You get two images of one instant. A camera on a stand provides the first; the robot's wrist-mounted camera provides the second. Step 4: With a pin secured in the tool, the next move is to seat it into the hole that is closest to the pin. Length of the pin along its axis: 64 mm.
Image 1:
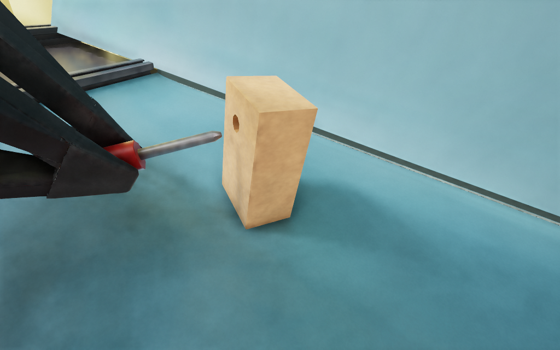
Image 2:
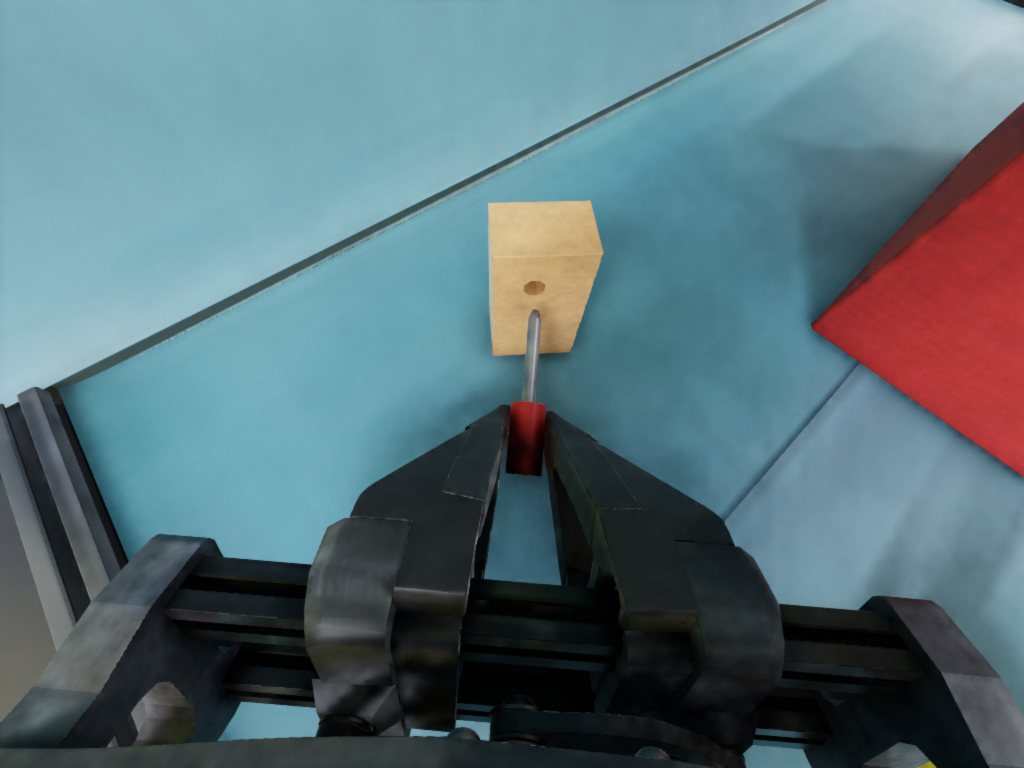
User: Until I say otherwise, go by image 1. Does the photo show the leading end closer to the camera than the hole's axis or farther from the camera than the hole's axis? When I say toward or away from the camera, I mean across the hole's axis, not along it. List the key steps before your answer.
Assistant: Image 1: leading end at (221, 134), hole at (235, 123)
Image 2: leading end at (535, 310), hole at (534, 288)
Let g be the gap along the axis, d the offset away from image 1's camera, and s the offset downward in image 1
s ≈ 4.3 mm
In image 1 it looks 7.4 mm out along the axis: 0.94 g + 0.34 d - 0.01 s = 7.4
In image 2 it looks -0.7 mm across the axis (right is positive): -0.94 d + 0.34 s = -0.7
Solving: g = 7.1 mm, d = 2.3 mm
Answer: farther
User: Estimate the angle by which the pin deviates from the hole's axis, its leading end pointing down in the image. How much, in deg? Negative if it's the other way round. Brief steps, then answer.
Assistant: Leading end at (221, 134)
30 mm back along its center line: (157, 150)
If it were straight, that would be at (154, 141)
The difference has a component of 9.9 px down in the image
At about 2.26 px/mm, that's 9.9 / 2.26 = 4.4 mm
Its back end leans asin(4.4 / 30) = 8° that way, so its leading end points up in the image
Answer: -8
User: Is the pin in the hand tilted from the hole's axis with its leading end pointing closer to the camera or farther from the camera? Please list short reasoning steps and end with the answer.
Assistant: If it were straight, the pin would be seen about 73° from end-on
It's seen about 89° from end-on
Its back end leans 89 - 73 = 16° farther from the camera, so its leading end points closer to the camera
Answer: closer
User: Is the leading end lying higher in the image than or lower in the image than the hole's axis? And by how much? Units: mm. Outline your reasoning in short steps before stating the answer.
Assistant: Leading end at (221, 134), hole at (235, 123)
Gap along the axis ≈ 7.1 mm
Pushed straight in, it lands at (235, 132)
Its miss has a component of 8.9 px down in the image
Scale that way ≈ 2.08 px/mm
Offset = 8.9 / 2.08 = 4.3 mm
Answer: 4.3 mm lower
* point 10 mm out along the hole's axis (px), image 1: (215, 125)
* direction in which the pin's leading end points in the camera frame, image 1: [0.94, -0.28, 0.18]
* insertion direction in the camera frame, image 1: [0.87, -0.17, 0.46]
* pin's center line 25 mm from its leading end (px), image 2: (530, 371)
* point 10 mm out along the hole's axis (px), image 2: (537, 308)
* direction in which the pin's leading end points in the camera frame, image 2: [0.08, -0.98, 0.20]
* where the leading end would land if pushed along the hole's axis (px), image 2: (533, 296)
